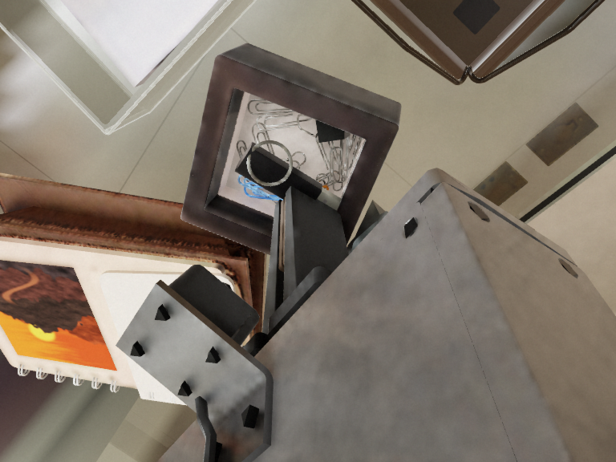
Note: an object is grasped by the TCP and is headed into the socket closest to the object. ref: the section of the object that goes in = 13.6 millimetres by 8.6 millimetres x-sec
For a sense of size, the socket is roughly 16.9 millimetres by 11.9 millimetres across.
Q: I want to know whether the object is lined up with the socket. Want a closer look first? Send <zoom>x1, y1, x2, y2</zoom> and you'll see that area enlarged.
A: <zoom>250, 110, 460, 320</zoom>
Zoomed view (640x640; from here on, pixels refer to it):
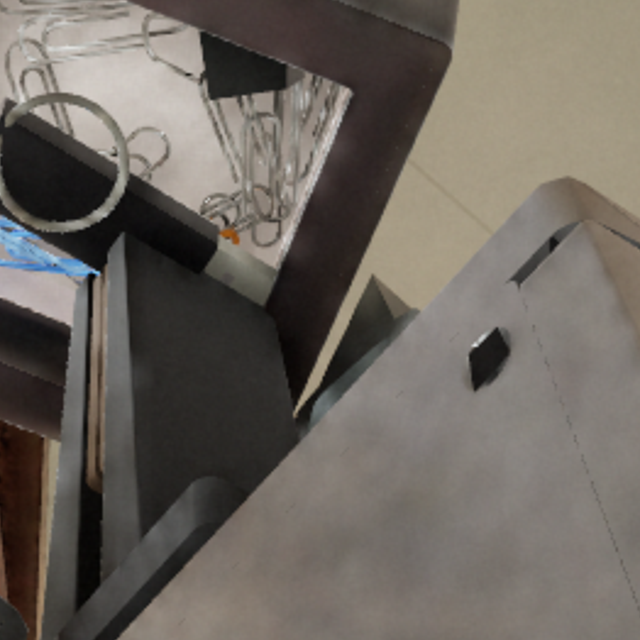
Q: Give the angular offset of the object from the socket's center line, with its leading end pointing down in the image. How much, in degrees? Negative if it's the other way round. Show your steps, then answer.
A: Leading end at [256, 306]
30 mm back along its center line: [83, 203]
If it were straight, that would be at [102, 171]
The difference has a component of 36.0 px down in the image
At about 7.01 px/mm, that's 36.0 / 7.01 = 5.1 mm
Its back end leans asin(5.1 / 30) = 10° that way, so its leading end points up in the image
Final answer: -10
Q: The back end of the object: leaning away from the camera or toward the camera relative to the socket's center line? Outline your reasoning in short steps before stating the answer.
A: If it were straight, the object would be seen about 79° from end-on
It's seen about 71° from end-on
Its back end leans 79 - 71 = 8° toward the camera, so its leading end points away from the camera
Final answer: toward
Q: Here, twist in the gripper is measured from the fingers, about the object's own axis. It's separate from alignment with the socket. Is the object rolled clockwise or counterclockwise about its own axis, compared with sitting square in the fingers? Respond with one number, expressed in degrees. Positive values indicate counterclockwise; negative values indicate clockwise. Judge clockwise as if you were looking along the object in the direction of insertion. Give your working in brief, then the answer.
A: Across its leading end, its midline runs from [232, 333] to [280, 278]
Square in the fingers, that would run from [232, 333] to [280, 277]
So it's rolled about 1° clockwise
Final answer: -1
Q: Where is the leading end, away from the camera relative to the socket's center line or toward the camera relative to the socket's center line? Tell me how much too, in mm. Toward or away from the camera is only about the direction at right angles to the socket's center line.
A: 4.4 mm away
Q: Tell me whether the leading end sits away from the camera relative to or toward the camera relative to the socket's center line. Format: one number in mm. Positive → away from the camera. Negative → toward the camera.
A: 4.4
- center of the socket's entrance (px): [349, 384]
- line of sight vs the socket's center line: 74°
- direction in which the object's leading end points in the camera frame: [0.83, 0.47, 0.30]
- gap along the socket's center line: 17.4 mm
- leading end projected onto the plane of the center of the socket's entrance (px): [341, 381]
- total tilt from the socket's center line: 13°
